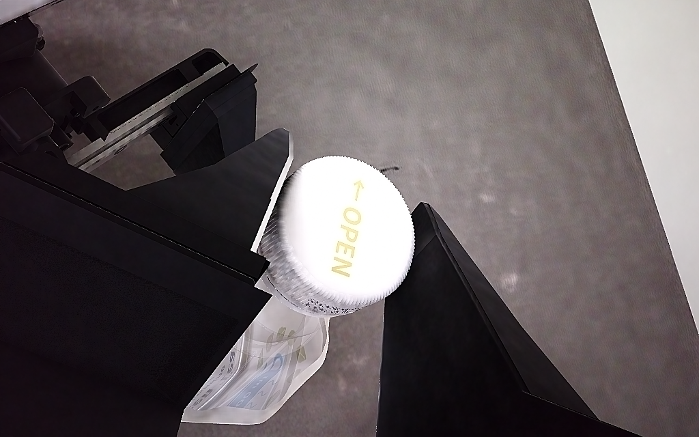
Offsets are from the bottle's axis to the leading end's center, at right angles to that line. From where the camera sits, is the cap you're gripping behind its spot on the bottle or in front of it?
Behind
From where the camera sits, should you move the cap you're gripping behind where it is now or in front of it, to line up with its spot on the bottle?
In front
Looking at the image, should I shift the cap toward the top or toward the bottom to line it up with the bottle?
Shift it toward the bottom of the image.
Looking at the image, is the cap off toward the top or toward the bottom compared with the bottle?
It's off toward the top of the image.
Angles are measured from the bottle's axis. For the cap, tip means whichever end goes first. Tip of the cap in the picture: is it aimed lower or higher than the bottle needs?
lower
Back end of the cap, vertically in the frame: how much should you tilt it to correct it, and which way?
3°, down
